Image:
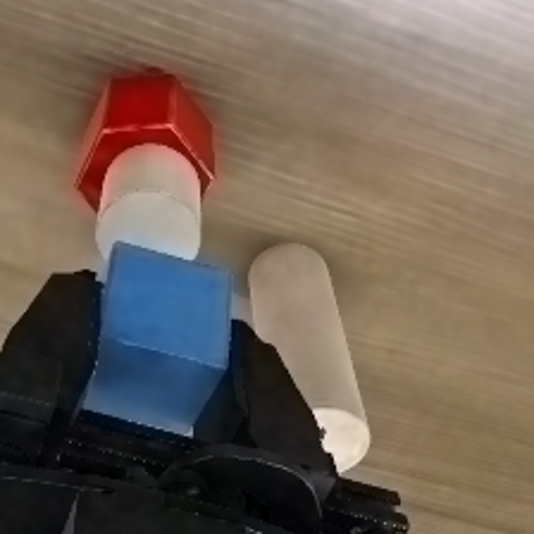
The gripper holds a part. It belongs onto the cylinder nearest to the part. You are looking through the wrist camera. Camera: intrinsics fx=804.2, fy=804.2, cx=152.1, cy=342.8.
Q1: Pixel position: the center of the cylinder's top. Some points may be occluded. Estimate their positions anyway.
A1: x=148, y=238
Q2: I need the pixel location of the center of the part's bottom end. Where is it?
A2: x=158, y=292
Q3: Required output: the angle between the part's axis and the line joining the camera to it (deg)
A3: 48°
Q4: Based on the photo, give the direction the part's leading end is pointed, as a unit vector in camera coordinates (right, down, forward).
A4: [0.11, -0.78, 0.62]
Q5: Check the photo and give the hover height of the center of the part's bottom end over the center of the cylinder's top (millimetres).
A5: 32.9 mm
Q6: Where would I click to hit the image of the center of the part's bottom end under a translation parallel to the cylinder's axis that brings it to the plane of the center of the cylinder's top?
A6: x=162, y=223
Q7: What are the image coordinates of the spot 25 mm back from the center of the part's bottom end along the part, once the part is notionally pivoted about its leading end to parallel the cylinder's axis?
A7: x=154, y=359
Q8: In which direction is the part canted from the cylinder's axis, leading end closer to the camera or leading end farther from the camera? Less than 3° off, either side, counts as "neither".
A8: closer
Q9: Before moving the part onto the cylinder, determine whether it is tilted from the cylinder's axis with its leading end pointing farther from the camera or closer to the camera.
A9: closer
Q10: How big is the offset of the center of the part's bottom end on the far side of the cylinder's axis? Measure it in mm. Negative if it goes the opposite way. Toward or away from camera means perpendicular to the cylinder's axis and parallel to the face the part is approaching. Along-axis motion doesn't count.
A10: -5.0
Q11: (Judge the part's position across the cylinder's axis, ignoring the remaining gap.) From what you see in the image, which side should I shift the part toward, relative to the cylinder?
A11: The left
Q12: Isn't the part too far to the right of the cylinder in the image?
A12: Yes
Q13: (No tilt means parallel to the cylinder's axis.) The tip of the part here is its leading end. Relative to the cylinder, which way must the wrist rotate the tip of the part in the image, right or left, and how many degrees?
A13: Left, 3 degrees
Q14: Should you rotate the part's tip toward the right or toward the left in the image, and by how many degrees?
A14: Toward the left, 3°
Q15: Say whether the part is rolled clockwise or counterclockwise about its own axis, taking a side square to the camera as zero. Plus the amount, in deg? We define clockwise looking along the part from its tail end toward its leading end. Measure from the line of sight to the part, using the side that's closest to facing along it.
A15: clockwise, 10°
